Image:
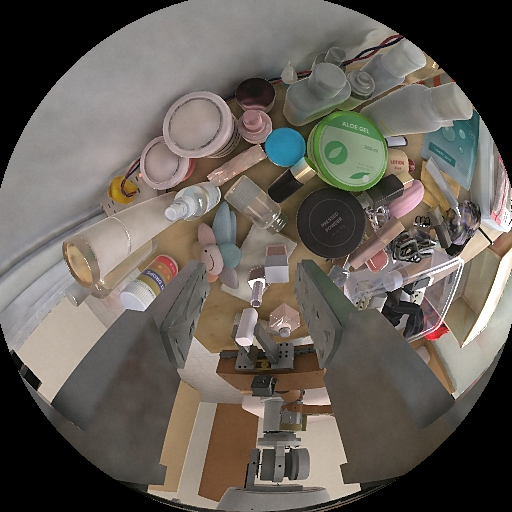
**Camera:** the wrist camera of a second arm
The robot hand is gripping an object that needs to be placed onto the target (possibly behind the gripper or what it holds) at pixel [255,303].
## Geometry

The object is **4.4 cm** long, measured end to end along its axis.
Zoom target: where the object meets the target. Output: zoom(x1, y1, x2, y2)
zoom(200, 260, 300, 360)
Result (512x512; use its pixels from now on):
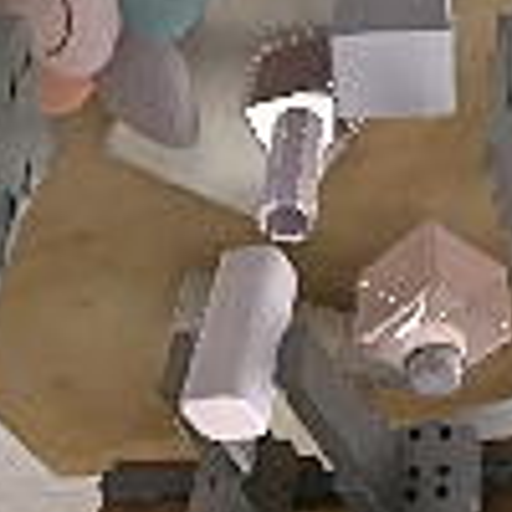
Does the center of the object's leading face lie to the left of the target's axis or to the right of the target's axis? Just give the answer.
Left
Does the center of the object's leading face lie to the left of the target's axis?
Yes
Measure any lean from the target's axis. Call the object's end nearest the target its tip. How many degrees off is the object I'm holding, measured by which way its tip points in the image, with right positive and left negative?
3.4°
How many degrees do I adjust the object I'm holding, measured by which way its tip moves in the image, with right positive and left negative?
-3.4°
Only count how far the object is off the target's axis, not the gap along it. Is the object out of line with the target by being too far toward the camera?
No
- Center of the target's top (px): (286, 221)
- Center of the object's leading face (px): (259, 269)
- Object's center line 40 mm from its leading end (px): (225, 406)
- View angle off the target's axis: 43.0°
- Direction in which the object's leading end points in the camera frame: [0.15, -0.49, 0.86]
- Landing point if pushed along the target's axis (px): (266, 227)
